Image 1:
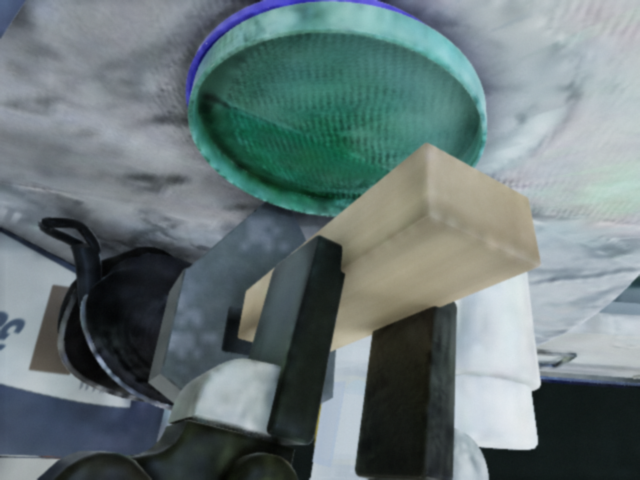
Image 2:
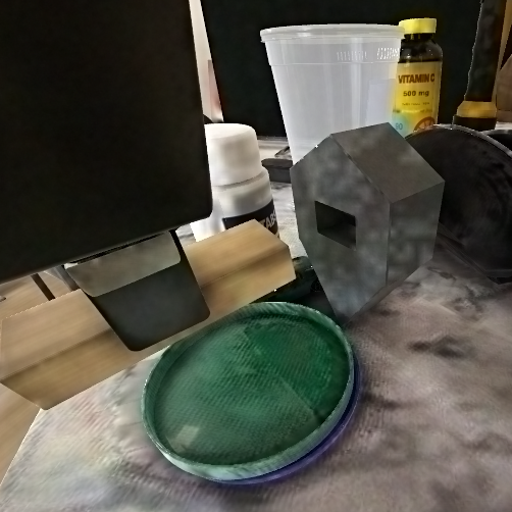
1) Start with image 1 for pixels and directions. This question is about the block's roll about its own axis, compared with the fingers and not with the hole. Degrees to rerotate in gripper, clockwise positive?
+5°

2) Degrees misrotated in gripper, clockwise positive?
-5°

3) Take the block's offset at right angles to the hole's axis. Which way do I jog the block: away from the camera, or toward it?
away

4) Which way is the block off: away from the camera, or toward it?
toward

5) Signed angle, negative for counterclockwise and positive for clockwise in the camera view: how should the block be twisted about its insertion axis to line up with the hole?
-3°

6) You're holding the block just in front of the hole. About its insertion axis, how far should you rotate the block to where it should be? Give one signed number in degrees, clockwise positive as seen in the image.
-3°

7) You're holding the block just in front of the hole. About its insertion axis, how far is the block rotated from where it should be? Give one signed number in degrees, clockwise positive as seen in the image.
+3°

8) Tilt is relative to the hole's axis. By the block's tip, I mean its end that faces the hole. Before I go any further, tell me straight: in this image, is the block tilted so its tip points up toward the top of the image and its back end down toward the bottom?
No

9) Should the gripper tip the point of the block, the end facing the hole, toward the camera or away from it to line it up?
Away from it

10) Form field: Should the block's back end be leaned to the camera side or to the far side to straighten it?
The back end should be leaned 6° to the camera side.

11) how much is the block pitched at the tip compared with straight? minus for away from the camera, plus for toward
+6°
